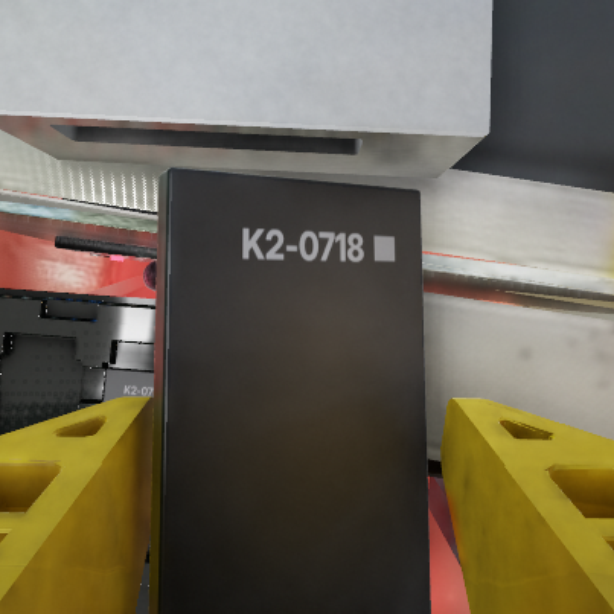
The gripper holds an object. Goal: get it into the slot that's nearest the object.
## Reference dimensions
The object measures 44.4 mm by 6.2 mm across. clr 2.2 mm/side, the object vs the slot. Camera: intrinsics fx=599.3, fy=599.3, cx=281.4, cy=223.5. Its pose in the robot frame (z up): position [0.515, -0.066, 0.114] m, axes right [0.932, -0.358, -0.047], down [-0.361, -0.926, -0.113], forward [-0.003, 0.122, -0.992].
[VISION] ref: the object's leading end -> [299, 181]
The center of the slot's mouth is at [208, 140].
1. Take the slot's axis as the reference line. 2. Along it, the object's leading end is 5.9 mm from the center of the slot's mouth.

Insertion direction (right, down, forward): [0.06, -0.99, 0.11]
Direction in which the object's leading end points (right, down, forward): [0.00, -0.99, 0.11]
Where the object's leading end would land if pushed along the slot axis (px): [301, 145]
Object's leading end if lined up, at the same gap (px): [206, 176]

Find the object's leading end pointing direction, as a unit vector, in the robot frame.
[0.36, 0.93, 0.00]

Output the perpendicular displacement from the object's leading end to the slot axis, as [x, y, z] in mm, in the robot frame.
[-13.7, 6.2, 0.6]

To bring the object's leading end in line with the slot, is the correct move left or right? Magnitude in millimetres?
15 mm left

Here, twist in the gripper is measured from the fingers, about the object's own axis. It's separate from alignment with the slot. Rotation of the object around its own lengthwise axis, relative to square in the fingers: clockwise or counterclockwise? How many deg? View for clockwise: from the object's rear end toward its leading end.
28 degrees clockwise

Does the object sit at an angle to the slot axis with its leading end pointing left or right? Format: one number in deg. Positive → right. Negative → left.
-3

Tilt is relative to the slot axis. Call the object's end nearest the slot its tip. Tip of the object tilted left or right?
Left

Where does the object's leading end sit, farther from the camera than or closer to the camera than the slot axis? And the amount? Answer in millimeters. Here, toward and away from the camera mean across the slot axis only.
1 mm closer

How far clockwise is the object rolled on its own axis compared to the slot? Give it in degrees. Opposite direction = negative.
29

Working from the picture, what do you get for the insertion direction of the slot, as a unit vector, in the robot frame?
[0.41, 0.91, 0.00]
